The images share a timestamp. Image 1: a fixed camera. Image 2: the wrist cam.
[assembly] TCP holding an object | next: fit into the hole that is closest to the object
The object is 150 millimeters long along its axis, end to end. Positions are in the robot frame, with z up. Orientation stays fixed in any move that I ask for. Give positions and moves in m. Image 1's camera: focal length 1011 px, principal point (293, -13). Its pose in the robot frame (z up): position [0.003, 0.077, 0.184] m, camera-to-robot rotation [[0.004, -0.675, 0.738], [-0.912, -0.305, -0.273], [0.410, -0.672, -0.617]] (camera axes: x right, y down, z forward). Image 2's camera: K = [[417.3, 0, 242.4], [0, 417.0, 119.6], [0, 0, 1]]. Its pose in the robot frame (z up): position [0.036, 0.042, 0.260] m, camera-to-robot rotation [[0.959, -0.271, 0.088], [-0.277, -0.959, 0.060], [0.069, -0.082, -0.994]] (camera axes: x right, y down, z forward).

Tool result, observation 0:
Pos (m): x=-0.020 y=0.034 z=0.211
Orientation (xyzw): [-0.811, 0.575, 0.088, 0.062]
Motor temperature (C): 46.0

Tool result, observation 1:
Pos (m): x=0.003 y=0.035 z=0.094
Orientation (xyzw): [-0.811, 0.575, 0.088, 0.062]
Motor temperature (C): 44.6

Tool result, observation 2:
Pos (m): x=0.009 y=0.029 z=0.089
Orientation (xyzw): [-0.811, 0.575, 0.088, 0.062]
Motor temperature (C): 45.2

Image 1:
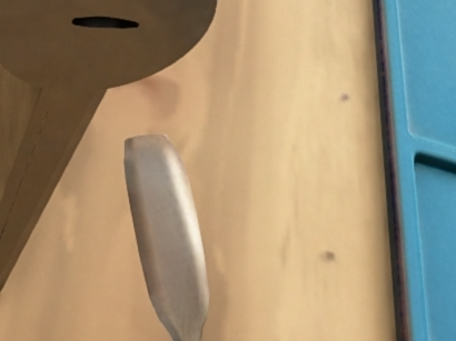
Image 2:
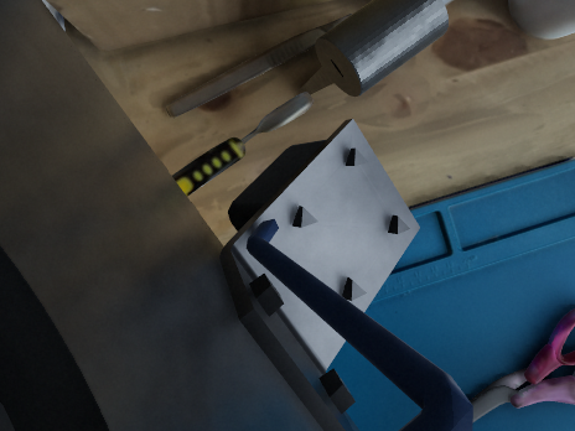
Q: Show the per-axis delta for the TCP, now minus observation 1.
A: x=0.006 y=-0.006 z=-0.005

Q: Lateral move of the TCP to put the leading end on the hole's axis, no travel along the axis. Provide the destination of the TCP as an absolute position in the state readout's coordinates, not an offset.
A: x=0.008 y=0.032 z=0.093
